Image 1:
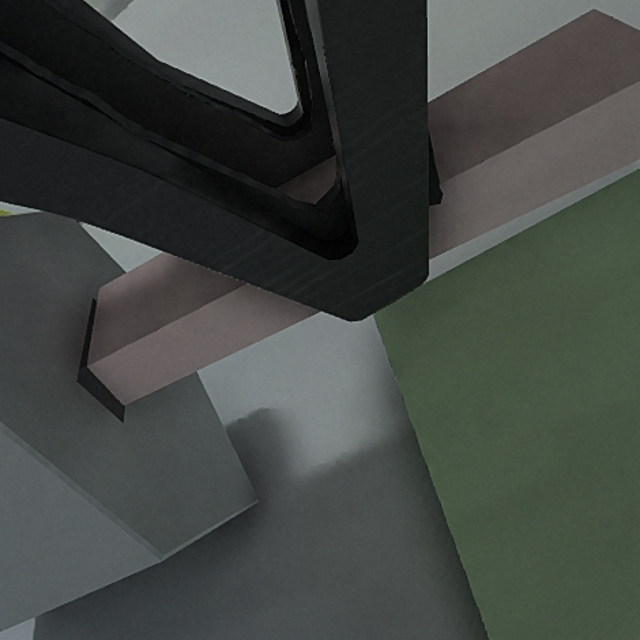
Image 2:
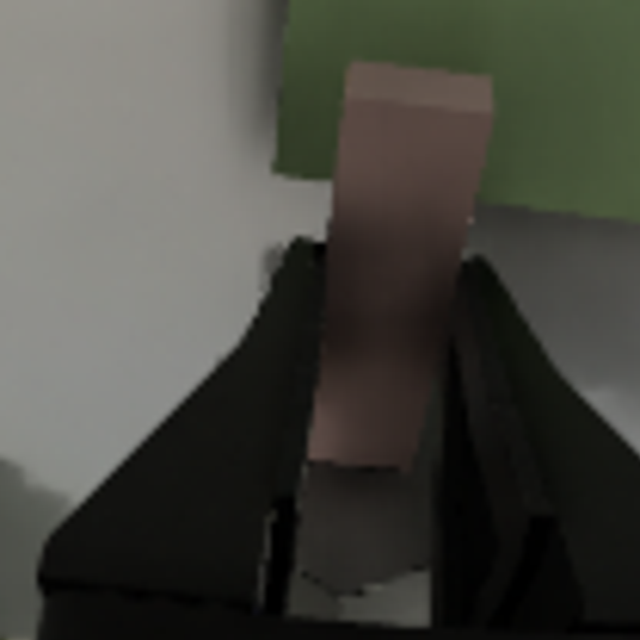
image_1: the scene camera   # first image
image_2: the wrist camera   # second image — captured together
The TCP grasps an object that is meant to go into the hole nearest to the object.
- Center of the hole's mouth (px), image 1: (107, 356)
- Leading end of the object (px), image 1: (110, 344)
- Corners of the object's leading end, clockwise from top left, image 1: (98, 288), (130, 324), (123, 406), (86, 366)
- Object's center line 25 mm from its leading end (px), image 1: (252, 269)
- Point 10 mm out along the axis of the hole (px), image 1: (156, 325)
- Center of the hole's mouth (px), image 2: (355, 443)
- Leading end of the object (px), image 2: (357, 445)
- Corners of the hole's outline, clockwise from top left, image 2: (300, 414), (412, 426), (411, 473), (295, 461)
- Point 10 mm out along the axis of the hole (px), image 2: (361, 412)
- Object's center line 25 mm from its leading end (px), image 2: (374, 350)
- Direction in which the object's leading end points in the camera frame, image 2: [-0.11, 0.75, 0.65]
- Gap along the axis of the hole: 2 mm
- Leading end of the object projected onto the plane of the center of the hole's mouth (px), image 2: (356, 452)
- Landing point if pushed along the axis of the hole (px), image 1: (99, 350)

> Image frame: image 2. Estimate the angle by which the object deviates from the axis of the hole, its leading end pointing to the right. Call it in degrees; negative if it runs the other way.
1

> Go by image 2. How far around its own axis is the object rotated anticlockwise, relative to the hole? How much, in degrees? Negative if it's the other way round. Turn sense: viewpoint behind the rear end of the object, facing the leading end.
1

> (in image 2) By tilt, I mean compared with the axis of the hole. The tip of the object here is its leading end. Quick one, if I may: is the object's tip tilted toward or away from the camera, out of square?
Toward

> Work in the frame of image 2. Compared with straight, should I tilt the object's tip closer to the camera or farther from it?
Farther from the camera.
